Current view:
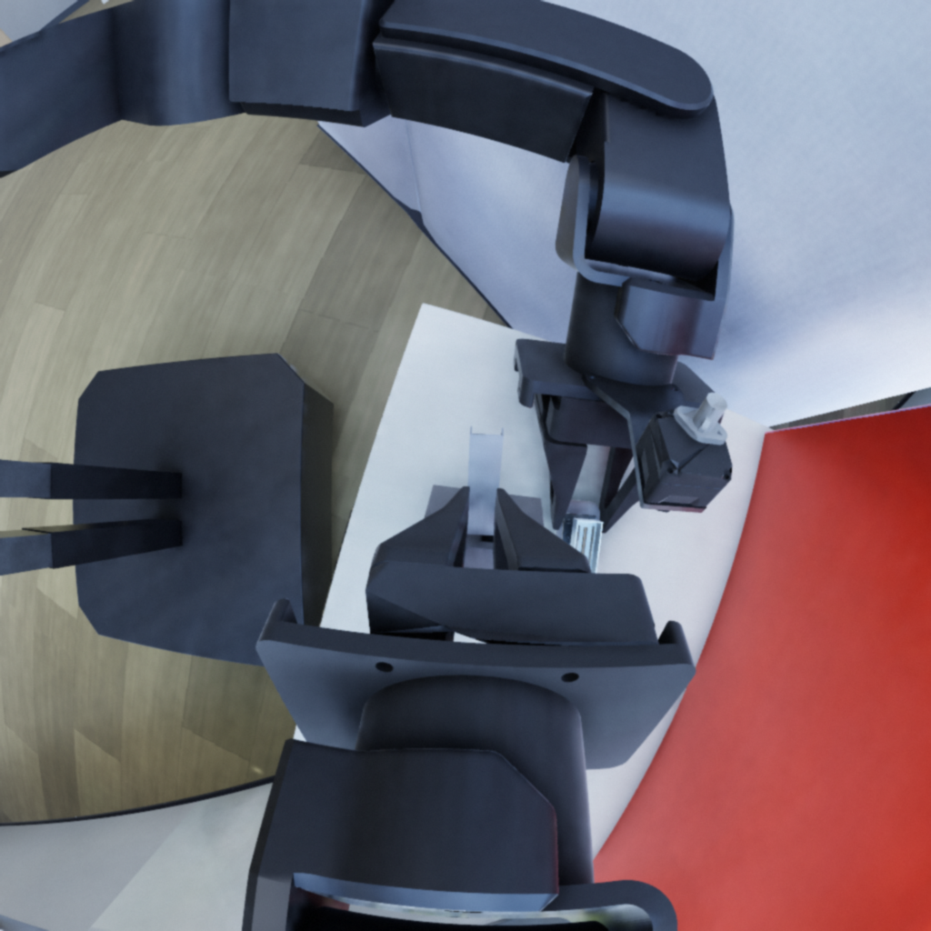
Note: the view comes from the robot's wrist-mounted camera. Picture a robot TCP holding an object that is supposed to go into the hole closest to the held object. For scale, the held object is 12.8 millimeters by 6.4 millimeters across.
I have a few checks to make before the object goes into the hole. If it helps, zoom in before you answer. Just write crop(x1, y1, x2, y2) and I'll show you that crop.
crop(390, 420, 530, 560)
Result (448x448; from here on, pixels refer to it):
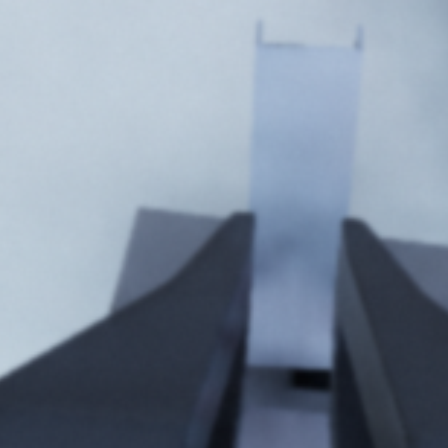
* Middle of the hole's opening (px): [344, 375]
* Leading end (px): [288, 351]
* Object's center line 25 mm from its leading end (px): [298, 208]
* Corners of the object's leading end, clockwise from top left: [244, 334], [334, 339], [334, 369], [241, 364]
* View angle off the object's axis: 48.1°
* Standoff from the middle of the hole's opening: 3 mm
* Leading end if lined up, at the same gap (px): [347, 359]
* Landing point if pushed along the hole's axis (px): [286, 368]
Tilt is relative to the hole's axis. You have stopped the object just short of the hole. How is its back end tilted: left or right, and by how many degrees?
Left, 3.2°
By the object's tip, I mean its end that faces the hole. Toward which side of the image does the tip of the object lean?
Right
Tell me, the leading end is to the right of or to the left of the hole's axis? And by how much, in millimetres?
Left, 8 mm
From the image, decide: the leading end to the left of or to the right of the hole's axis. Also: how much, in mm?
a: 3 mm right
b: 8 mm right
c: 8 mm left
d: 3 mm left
c
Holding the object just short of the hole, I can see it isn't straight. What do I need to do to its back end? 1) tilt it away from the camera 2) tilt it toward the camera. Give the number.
1
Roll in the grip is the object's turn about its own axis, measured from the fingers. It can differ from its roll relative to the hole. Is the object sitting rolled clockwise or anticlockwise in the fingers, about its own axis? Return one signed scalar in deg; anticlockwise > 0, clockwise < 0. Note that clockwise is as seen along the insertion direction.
-0.1
